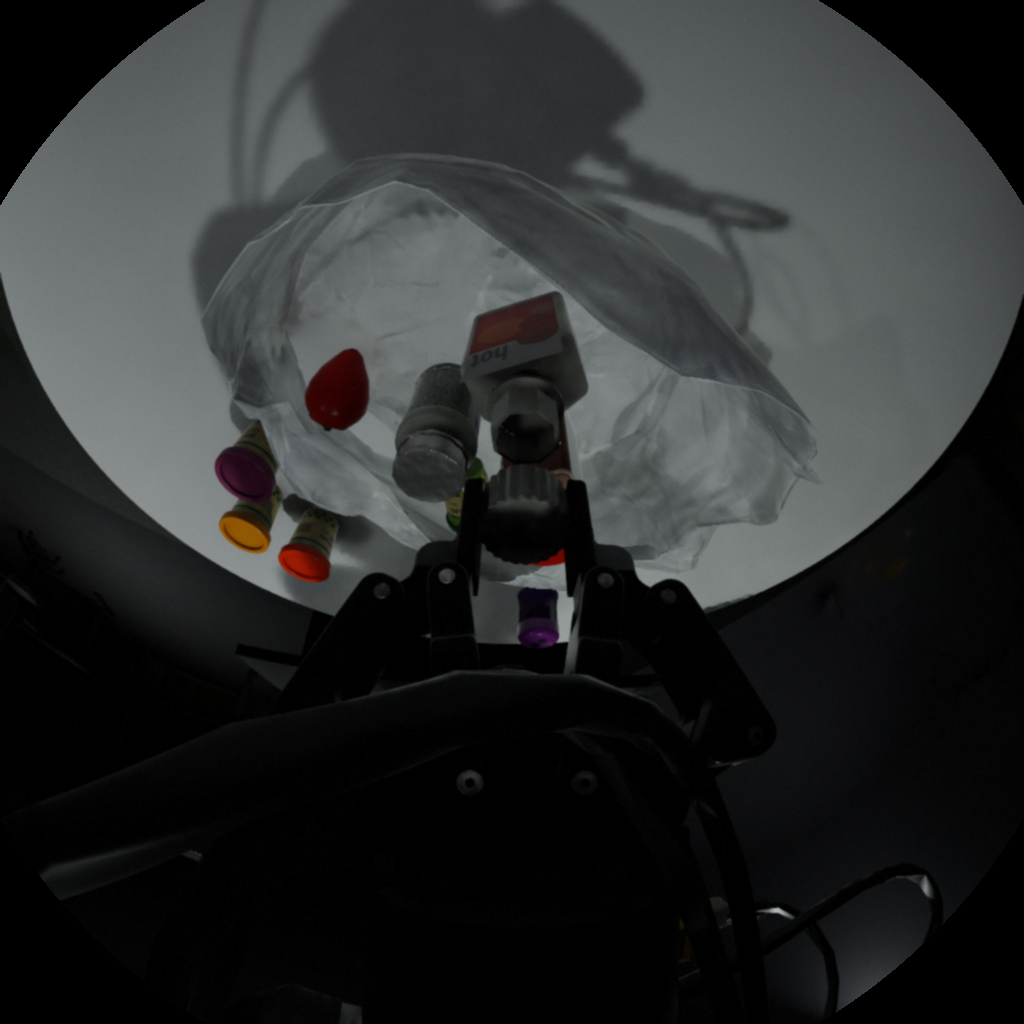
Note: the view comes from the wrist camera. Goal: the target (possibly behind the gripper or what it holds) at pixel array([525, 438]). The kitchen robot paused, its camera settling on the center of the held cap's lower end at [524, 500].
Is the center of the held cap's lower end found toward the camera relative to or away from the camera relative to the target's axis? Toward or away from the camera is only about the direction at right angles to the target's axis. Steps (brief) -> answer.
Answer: Leading end at [524, 500], target at [525, 438]
Gap along the axis ≈ 16.6 mm
Pushed straight on, it lands at [524, 471]
Its miss has a component of 32.9 px away from the camera
Scale that way ≈ 1.94 px/mm
Offset = 32.9 / 1.94 = 17.0 mm
So: Away
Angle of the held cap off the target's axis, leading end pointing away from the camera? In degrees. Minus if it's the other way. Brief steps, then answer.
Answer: Leading end at [524, 500]
10 mm back along its center line: [524, 517]
If it were straight, that would be at [524, 520]
The difference has a component of 3.1 px toward the camera
At about 1.81 px/mm, that's 3.1 / 1.81 = 1.7 mm
Its rear end leans asin(1.7 / 10) = 10° that way, so its leading end points away from the camera
So: 10
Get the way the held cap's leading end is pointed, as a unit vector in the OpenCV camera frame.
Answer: [0.02, -0.62, 0.79]
